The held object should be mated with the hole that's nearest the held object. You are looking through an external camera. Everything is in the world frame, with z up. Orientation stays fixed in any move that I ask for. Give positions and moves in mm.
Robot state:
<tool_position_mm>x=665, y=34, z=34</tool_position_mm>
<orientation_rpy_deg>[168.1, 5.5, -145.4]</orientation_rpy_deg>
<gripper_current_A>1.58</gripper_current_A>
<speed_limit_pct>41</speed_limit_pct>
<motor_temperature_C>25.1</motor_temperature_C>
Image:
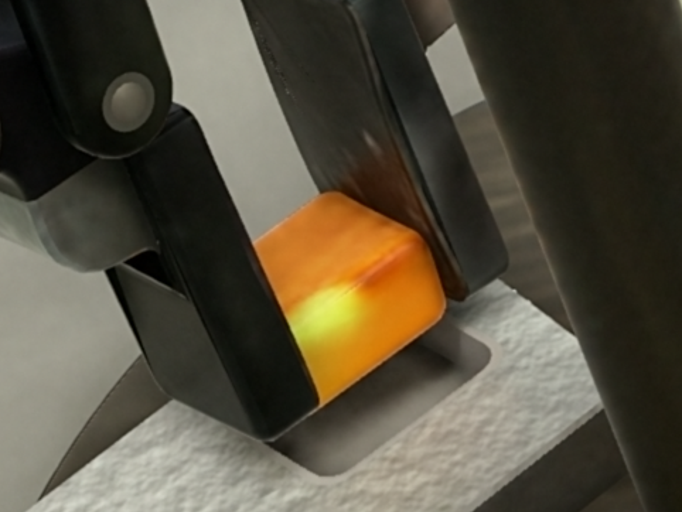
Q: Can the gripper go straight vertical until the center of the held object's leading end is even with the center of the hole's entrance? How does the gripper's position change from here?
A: x=0, y=0, z=-3

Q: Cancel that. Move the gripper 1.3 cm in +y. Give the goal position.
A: x=665, y=47, z=34
